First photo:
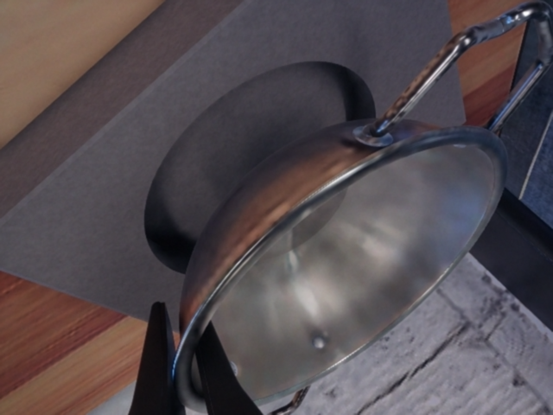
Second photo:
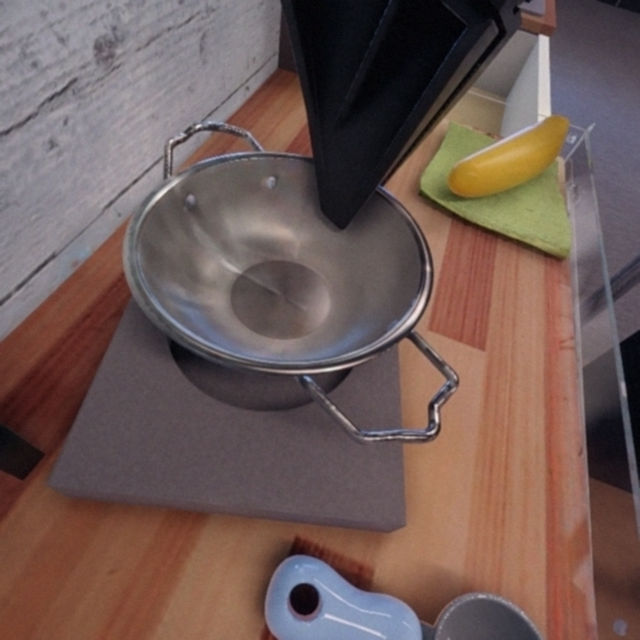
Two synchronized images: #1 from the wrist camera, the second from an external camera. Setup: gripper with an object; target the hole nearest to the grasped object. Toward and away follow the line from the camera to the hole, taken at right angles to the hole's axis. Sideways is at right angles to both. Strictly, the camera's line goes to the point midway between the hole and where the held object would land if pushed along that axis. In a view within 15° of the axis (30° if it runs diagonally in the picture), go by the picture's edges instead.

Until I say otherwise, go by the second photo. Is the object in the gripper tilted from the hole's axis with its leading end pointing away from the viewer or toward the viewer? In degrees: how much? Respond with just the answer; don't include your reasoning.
1 degree toward
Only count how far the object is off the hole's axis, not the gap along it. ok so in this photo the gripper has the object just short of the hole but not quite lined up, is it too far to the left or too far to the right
too far to the right
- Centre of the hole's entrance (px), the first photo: [270, 182]
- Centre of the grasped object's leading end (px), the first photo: [292, 209]
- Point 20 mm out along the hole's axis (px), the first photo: [308, 227]
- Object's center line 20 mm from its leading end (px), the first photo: [334, 261]
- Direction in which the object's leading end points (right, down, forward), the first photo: [-0.53, -0.66, 0.54]
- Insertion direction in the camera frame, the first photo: [-0.54, -0.65, 0.54]
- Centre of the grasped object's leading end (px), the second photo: [281, 298]
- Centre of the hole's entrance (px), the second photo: [268, 318]
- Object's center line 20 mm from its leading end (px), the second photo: [285, 261]
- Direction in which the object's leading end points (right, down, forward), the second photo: [-0.15, 0.58, 0.80]
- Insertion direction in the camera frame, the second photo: [-0.16, 0.56, 0.81]
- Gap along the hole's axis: 14.7 mm
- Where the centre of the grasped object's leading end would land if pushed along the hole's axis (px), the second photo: [278, 319]
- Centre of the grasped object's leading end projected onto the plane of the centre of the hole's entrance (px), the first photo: [264, 177]
